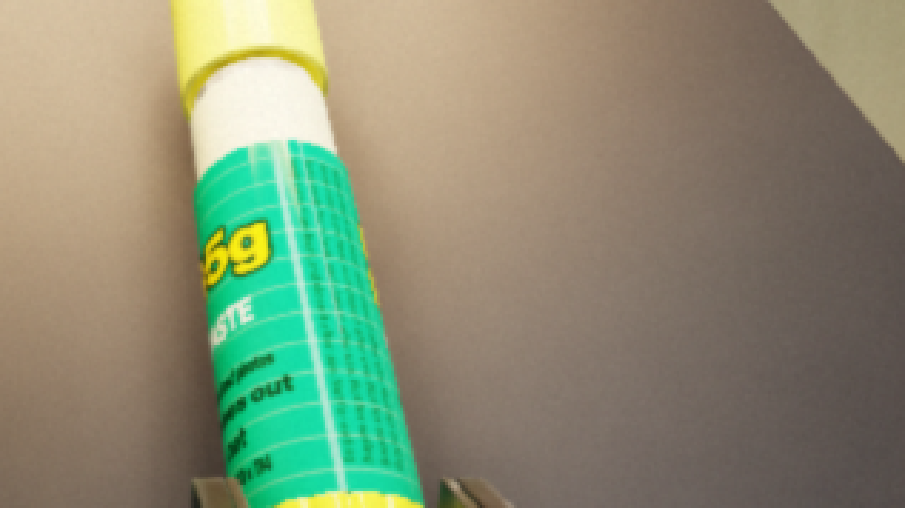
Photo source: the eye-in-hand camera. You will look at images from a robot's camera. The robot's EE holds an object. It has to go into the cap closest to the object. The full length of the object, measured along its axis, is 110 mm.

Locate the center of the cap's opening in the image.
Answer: [254, 97]
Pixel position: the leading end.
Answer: [254, 101]
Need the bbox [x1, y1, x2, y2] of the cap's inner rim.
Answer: [187, 51, 323, 138]
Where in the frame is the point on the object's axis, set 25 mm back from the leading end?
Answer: [271, 194]
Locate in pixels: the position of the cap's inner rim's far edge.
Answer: [261, 137]
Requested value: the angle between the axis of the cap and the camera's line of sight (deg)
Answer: 51
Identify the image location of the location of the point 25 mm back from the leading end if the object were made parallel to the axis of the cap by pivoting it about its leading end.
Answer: [270, 202]
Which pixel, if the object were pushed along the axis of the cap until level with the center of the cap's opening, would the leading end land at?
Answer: [253, 95]
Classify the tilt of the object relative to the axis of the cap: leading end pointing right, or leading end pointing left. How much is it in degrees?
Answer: 1° left
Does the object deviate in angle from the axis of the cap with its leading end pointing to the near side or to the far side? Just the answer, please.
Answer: far side
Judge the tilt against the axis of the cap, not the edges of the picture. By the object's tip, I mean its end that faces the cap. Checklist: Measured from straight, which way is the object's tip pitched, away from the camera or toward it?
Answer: The tip is pitched 5° away from the camera.
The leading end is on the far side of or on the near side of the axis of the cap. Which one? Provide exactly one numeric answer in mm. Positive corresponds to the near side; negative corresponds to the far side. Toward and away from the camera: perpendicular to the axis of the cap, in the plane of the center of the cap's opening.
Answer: 0.5
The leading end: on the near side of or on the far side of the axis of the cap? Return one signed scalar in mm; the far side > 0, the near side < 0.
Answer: -0.5
